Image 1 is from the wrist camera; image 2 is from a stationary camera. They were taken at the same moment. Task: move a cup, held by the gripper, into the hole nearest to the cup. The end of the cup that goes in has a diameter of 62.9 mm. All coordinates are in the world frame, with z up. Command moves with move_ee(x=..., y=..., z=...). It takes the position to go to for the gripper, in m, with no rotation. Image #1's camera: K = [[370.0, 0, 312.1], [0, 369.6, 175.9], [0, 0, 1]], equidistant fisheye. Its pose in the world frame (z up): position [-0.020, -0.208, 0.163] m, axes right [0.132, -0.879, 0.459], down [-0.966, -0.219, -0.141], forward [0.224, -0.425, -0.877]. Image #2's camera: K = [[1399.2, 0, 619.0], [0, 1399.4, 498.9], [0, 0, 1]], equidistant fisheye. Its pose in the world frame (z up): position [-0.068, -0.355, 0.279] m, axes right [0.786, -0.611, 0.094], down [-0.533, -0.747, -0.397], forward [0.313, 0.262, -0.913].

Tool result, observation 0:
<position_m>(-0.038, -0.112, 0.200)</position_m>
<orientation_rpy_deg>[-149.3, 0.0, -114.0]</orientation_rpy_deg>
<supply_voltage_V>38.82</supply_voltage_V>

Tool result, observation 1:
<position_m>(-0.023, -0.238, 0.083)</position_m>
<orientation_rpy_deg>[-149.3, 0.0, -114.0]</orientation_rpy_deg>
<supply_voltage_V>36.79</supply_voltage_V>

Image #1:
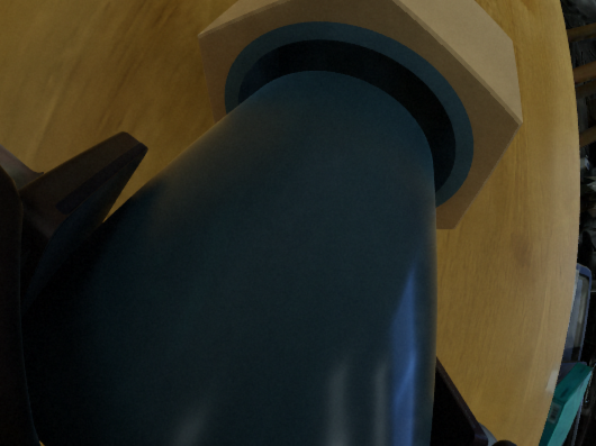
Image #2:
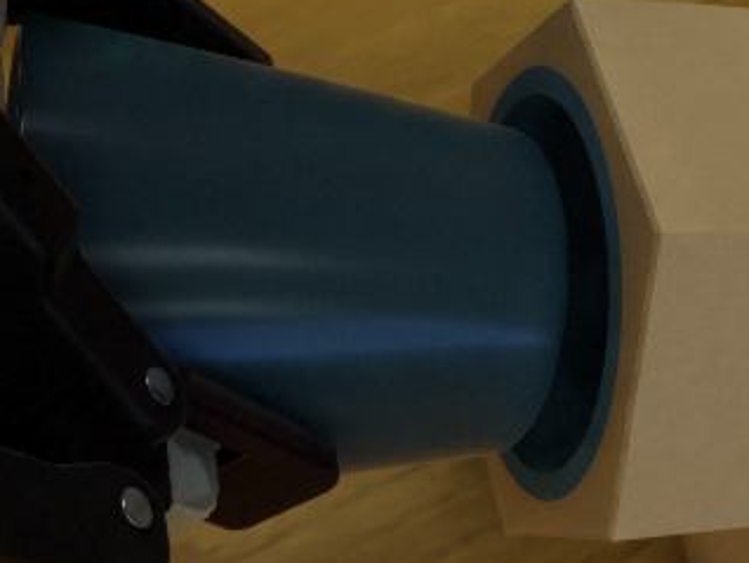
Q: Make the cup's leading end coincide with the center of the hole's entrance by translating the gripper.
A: move_ee(x=-0.018, y=-0.240, z=0.083)
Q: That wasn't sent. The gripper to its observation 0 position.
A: move_ee(x=-0.038, y=-0.112, z=0.200)
